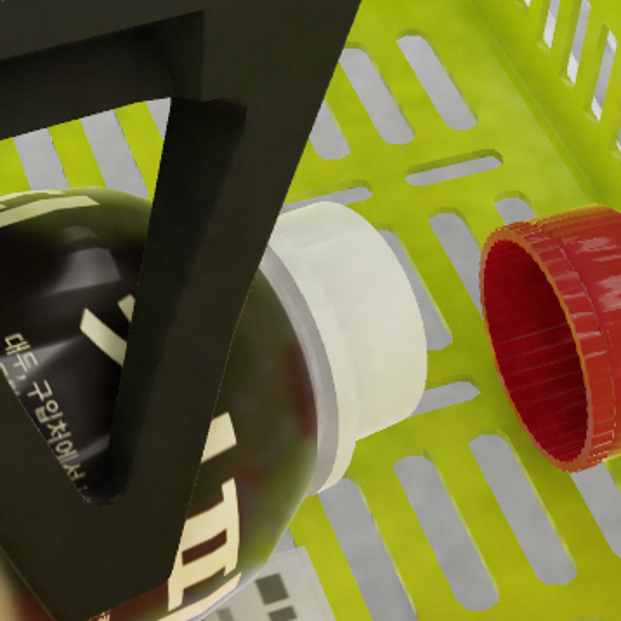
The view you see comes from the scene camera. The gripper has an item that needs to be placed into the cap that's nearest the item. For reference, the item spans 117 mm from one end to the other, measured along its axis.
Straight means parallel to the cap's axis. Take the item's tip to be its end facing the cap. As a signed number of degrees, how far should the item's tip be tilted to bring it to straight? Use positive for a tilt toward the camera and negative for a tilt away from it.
+15°
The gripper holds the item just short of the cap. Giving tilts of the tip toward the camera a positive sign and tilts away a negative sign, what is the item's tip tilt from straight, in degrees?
-15°
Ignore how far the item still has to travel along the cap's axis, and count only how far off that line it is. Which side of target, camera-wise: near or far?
Near.
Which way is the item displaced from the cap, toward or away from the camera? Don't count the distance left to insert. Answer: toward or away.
toward
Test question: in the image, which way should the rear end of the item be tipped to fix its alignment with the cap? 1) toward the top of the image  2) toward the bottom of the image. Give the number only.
1
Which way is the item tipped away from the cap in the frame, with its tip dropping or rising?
rising
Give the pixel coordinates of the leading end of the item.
[354, 313]
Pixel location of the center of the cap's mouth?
[533, 351]
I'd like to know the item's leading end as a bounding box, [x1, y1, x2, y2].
[287, 202, 427, 423]
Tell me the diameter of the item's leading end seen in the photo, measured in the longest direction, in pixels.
233 px
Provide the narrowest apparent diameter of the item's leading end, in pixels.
118 px
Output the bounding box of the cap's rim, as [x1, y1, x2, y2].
[483, 238, 588, 462]
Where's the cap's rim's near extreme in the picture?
[575, 340]
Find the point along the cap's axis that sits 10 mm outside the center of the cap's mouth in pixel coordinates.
[474, 369]
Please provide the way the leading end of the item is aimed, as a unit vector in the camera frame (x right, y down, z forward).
[0.76, -0.32, 0.57]
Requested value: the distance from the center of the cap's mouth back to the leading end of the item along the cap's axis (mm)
26.9 mm
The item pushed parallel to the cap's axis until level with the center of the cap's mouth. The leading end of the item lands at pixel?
[520, 263]
